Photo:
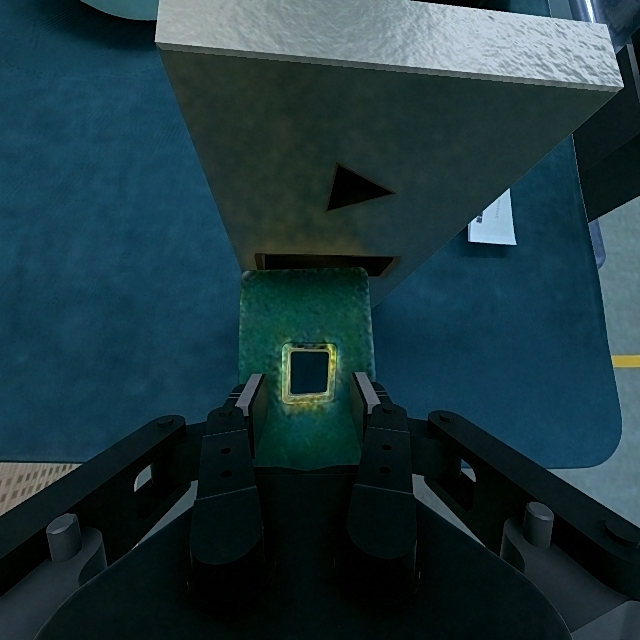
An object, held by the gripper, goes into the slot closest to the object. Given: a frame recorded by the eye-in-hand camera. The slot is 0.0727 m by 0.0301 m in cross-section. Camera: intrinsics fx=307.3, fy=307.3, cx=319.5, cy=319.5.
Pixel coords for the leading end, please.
(305, 274)
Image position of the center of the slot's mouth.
(326, 266)
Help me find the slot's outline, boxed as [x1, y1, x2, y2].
[261, 254, 395, 276]
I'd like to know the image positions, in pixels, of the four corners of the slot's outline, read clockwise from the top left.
(261, 254), (395, 257), (378, 276), (264, 274)
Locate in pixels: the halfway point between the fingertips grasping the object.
(309, 395)
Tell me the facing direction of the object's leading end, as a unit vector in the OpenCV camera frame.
[-0.03, -0.99, 0.16]
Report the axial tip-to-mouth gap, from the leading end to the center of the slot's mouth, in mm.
4.2 mm
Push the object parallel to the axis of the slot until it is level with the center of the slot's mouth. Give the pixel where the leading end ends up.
(305, 268)
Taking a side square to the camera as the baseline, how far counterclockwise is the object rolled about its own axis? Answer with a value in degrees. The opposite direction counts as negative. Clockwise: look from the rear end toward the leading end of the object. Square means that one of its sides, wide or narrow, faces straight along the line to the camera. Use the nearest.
1
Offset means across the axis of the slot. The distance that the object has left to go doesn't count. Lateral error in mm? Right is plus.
-12.3 mm
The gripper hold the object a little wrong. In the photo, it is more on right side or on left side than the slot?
Left side
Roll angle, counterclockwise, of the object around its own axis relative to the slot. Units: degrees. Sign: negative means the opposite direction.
5
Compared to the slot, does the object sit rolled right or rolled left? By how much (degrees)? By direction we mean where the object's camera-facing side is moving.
left, 5°
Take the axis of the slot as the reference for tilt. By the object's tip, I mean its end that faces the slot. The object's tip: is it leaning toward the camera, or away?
toward
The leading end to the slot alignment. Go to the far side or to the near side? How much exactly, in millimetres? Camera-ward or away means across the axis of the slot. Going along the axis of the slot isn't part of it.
near side, 1.4 mm
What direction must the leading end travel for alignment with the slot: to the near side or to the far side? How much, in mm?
near side, 1.4 mm
